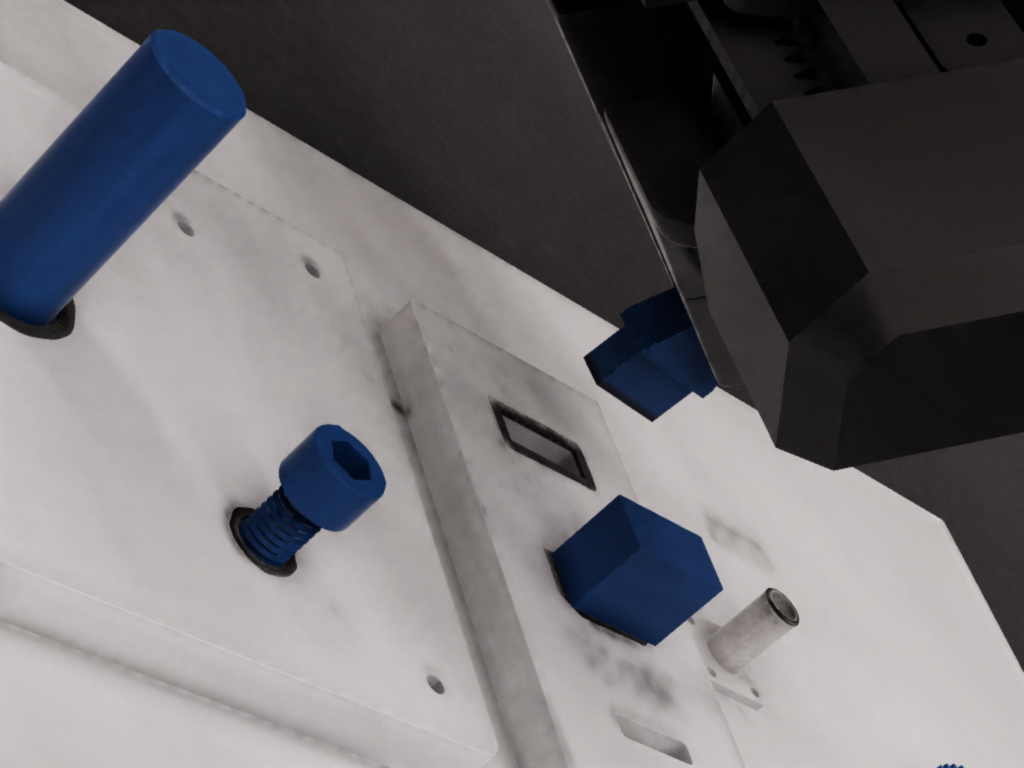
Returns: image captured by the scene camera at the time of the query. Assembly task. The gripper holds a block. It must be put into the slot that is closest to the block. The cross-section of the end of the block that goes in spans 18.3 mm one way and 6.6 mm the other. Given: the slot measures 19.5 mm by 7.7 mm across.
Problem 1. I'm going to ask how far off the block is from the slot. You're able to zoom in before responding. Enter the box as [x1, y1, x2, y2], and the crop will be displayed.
[450, 300, 720, 570]
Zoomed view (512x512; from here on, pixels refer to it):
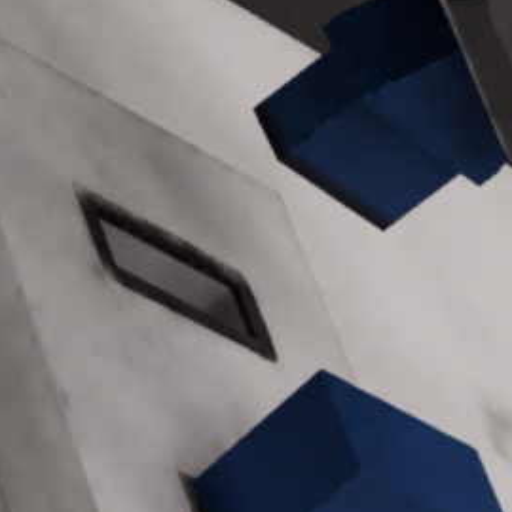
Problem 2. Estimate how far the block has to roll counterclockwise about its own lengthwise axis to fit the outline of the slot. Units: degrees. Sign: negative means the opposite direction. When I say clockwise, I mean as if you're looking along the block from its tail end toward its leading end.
-7
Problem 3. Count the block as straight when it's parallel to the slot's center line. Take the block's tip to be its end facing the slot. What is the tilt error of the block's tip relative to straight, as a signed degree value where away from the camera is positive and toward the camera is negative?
-5°
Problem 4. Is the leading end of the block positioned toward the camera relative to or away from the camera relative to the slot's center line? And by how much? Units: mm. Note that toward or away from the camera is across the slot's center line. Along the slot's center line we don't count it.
Away, 1.4 mm
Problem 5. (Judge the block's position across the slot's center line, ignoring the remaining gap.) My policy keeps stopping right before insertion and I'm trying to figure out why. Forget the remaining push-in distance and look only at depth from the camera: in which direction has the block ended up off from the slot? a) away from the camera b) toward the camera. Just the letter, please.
a
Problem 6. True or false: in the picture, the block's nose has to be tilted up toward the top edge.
False
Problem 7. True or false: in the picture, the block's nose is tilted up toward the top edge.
True
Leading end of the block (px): [318, 170]
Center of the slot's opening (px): [177, 274]
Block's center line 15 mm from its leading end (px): [445, 74]
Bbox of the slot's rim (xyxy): [94, 207, 258, 340]
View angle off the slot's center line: 68°
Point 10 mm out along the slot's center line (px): [251, 207]
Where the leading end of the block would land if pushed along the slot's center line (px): [193, 284]
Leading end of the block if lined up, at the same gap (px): [302, 161]
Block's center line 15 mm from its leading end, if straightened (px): [434, 66]
